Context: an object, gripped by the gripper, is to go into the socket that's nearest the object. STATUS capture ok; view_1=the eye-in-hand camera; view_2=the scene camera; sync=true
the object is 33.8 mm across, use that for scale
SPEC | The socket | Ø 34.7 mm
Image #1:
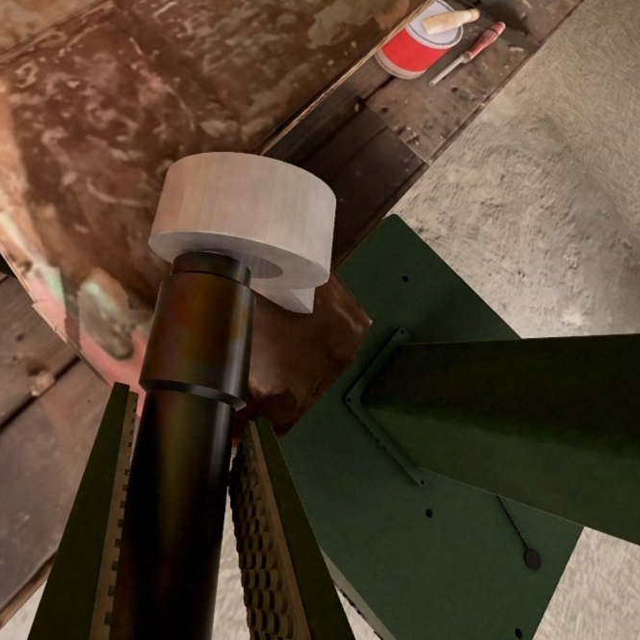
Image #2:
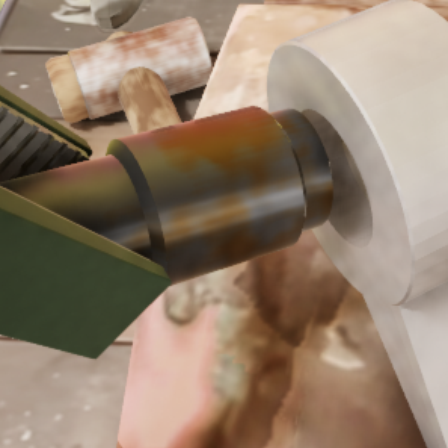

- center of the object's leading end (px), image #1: (212, 265)
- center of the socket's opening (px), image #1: (235, 264)
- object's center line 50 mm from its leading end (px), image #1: (188, 416)
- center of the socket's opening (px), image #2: (332, 179)
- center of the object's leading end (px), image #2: (307, 166)
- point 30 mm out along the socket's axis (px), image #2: (218, 231)
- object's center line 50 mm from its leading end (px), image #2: (108, 223)
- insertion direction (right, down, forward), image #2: [0.87, -0.41, 0.27]
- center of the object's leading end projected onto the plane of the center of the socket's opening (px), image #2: (315, 162)
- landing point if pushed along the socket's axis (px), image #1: (213, 259)

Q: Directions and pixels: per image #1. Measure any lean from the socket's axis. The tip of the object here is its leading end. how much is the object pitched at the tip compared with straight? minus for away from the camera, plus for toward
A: -11°

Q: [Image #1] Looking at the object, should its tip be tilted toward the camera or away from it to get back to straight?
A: toward

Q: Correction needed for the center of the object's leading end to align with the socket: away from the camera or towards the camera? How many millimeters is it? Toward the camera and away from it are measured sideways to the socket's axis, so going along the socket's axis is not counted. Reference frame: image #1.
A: away, 0.4 mm

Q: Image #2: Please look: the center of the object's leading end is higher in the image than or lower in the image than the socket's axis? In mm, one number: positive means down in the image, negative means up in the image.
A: -5.2
